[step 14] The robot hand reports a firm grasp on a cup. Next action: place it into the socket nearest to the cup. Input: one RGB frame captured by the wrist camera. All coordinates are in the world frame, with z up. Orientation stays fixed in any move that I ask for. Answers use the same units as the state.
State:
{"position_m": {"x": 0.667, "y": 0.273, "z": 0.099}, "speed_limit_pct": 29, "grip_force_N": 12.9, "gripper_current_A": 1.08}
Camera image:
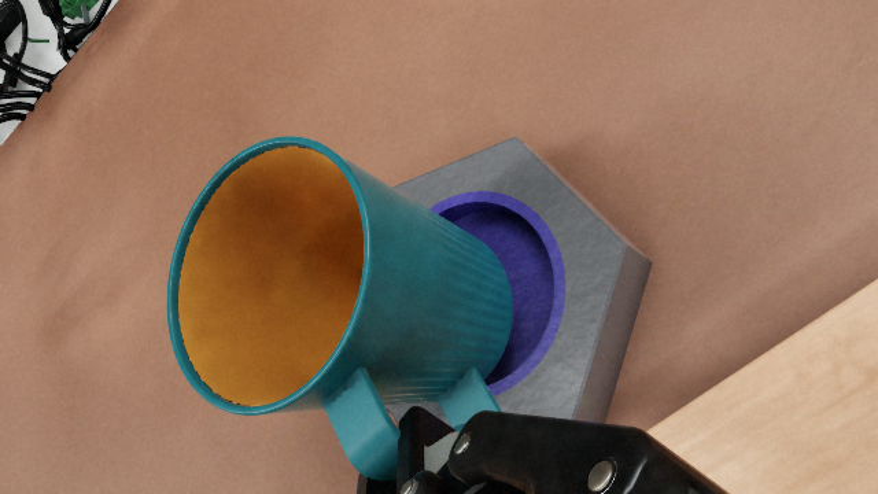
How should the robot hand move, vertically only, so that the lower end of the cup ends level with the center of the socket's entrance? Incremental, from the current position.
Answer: {"x": 0.000, "y": 0.000, "z": 0.000}
